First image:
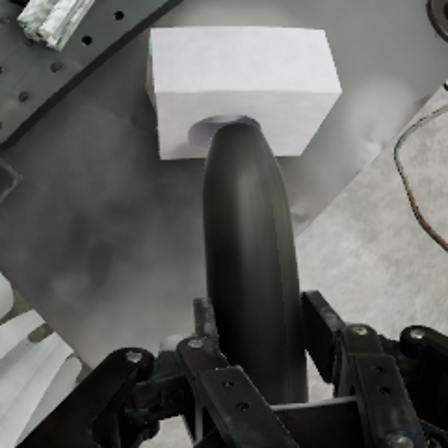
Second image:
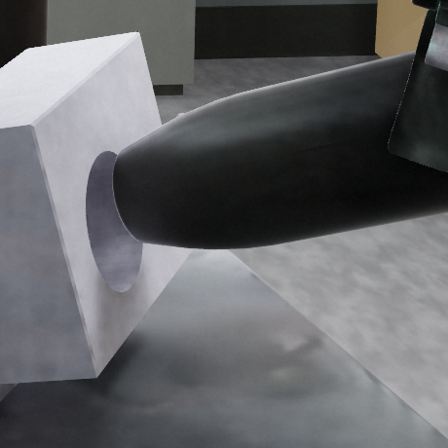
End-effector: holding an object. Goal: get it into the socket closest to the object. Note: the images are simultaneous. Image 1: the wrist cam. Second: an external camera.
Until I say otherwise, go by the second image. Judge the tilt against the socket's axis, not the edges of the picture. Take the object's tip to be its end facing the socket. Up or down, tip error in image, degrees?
Down 5°
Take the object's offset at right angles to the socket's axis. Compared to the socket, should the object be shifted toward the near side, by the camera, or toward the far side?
Toward the near side, 3.1 mm.
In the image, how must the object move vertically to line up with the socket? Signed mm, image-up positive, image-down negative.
-6.1 mm
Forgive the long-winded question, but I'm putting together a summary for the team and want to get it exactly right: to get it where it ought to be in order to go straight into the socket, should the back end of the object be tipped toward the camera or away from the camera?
Away
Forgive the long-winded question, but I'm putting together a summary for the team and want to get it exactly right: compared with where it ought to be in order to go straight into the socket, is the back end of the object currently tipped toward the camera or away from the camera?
Toward
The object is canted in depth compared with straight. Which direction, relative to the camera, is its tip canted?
Away from the camera
